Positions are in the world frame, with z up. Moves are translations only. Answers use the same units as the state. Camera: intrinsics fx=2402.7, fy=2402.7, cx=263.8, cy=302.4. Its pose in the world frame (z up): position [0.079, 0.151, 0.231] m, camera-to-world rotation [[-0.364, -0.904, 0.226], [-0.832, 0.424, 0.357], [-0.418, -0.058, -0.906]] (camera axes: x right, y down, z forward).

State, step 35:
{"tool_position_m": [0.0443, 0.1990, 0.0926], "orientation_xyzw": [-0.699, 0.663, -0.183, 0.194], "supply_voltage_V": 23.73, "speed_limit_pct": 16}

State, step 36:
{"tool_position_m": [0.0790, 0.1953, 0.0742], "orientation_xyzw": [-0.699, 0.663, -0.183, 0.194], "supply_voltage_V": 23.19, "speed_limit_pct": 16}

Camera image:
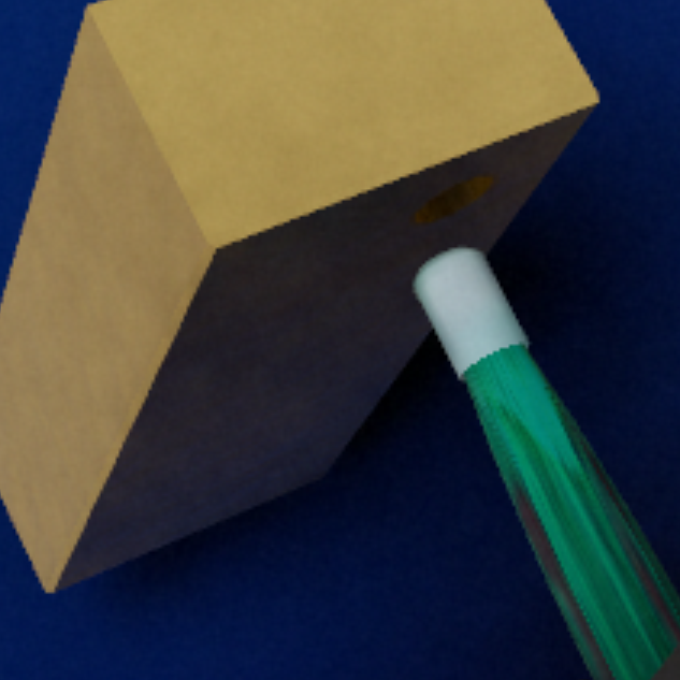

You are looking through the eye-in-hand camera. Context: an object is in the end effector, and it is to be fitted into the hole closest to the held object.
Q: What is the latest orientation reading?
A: [-0.699, 0.663, -0.183, 0.194]

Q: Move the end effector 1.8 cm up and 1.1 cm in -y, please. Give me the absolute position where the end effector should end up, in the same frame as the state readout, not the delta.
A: [0.0790, 0.1843, 0.0922]

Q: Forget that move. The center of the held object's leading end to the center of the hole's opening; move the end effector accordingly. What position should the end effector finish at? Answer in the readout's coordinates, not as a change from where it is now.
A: [0.0849, 0.1958, 0.0642]
